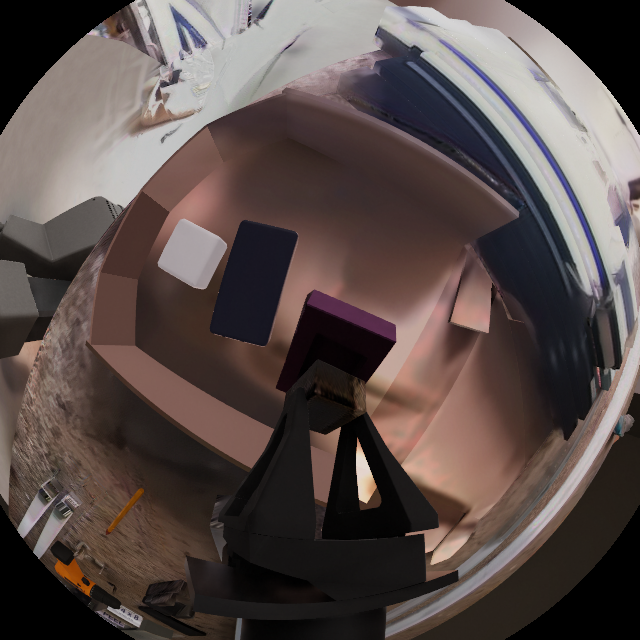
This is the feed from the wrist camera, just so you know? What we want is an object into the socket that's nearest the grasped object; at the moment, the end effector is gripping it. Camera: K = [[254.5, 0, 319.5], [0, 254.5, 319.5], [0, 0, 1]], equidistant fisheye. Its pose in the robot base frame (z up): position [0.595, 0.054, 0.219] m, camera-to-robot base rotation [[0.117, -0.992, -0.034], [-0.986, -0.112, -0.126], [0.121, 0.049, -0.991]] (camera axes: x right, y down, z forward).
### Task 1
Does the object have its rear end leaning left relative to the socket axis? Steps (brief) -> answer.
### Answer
Leading end at x=323, y=387
20 mm back along its center line: x=320, y=417
If it were straight, that would be at x=315, y=414
The difference has a component of 5.3 px right
At about 1.86 px/mm, that's 5.3 / 1.86 = 2.8 mm
Its rear end leans asin(2.8 / 20) = 8° that way, so its leading end points left
Final answer: no
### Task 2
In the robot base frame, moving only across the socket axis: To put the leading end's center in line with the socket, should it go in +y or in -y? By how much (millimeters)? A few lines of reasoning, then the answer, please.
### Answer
Move right ≈ 0.7 mm, along [-0.14, -0.97, 0.21]
Move away from the camera ≈ 0.4 mm, along [-0.83, 0.00, -0.55]
y: 0.7 × -0.97 + 0.4 × 0.0 = -0.7 mm
Final answer: 0.7 mm -y
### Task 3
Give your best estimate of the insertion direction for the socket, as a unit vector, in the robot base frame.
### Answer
[0.54, -0.25, -0.81]
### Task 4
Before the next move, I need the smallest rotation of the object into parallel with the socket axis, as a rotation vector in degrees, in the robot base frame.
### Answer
[-6, 7, -6]
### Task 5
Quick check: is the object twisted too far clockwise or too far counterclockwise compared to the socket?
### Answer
clockwise
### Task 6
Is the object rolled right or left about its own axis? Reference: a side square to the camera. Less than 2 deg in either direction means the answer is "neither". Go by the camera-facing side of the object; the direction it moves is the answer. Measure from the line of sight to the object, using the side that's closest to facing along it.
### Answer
right
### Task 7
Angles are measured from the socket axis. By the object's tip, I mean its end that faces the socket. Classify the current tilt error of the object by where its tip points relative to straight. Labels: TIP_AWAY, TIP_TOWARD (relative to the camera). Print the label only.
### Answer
TIP_TOWARD
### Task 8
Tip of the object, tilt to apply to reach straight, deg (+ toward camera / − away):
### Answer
-8°
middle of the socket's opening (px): x=329, y=369
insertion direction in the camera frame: [0.22, -0.54, 0.81]
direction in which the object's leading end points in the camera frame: [0.10, -0.68, 0.73]
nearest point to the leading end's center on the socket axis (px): x=324, y=387
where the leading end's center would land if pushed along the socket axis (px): x=328, y=368
